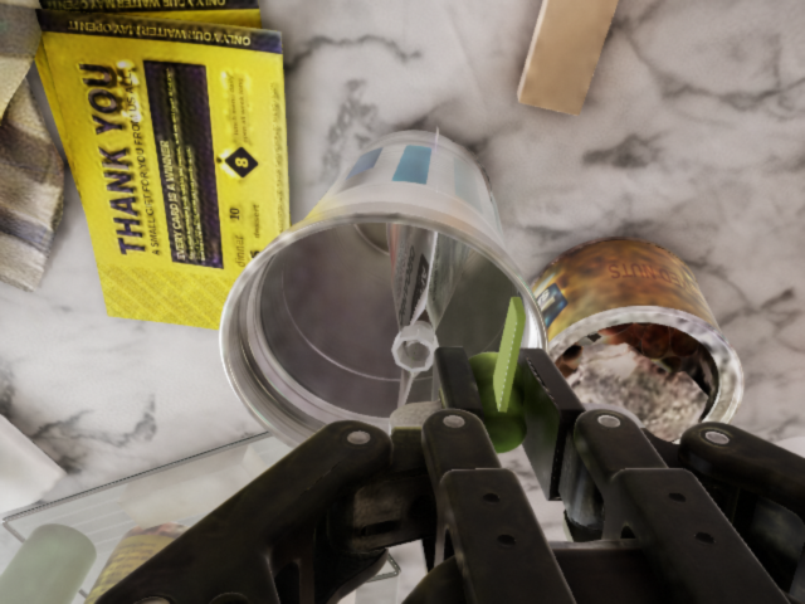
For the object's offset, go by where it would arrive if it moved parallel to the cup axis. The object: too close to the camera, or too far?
Too close
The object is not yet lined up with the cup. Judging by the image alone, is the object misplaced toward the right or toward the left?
Toward the right
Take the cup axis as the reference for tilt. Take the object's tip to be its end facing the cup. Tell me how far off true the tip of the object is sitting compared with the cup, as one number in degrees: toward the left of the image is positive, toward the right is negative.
6°
